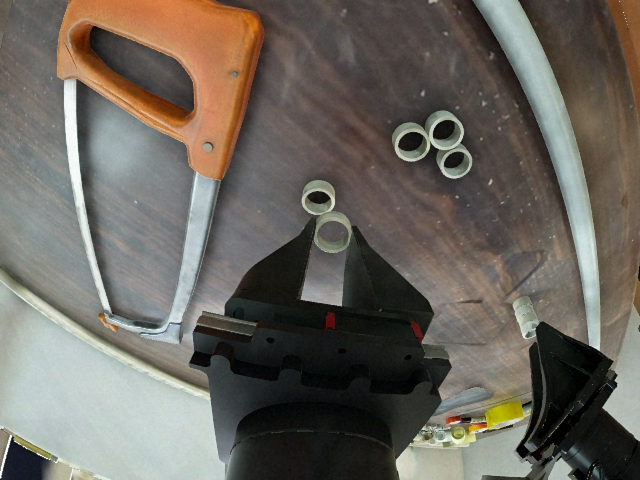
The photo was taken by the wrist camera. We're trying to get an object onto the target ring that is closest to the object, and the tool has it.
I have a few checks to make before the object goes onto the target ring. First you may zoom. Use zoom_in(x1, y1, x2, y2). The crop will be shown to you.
zoom_in(270, 150, 390, 270)
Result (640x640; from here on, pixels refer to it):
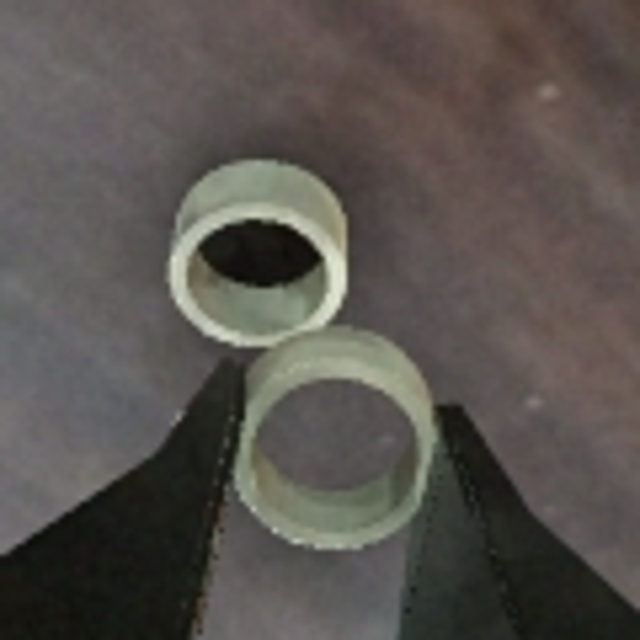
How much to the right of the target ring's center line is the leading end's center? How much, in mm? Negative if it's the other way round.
9
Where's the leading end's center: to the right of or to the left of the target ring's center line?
Right
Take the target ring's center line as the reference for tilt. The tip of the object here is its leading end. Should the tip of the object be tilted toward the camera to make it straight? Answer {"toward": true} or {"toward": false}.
{"toward": true}
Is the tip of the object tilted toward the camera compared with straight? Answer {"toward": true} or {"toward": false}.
{"toward": false}
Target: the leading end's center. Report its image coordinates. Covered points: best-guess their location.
(333, 418)
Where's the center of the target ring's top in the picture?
(257, 278)
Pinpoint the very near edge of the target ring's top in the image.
(260, 204)
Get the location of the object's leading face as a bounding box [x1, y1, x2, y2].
[234, 325, 431, 507]
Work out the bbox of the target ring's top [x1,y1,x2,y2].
[169, 204, 346, 348]
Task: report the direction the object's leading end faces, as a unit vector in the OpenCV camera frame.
[0.02, -0.41, 0.91]
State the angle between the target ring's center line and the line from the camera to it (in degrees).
35.8
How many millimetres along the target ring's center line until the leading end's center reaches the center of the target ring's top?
25 mm
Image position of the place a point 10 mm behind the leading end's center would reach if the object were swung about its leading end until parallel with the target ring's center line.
(332, 482)
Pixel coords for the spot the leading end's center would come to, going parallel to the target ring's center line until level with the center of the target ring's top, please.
(335, 281)
